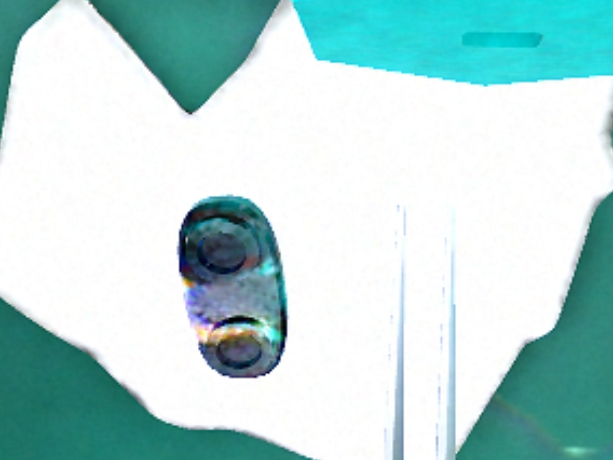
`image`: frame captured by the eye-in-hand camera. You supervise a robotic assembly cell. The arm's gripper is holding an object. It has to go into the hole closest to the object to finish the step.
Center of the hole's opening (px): [501, 40]
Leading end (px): [425, 203]
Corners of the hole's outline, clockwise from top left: [463, 31], [544, 33], [537, 48], [460, 46]
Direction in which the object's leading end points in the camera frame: [0.02, -1.00, -0.07]
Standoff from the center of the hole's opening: 17 mm
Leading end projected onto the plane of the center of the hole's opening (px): [431, 39]
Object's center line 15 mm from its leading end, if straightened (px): [420, 348]
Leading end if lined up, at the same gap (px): [494, 205]
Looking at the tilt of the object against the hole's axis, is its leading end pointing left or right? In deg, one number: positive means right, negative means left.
-0.5
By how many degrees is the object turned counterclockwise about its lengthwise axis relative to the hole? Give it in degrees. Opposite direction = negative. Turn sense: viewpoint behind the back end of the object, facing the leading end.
14.8
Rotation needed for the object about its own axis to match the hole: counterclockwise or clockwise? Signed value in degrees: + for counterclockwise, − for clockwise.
-14.8
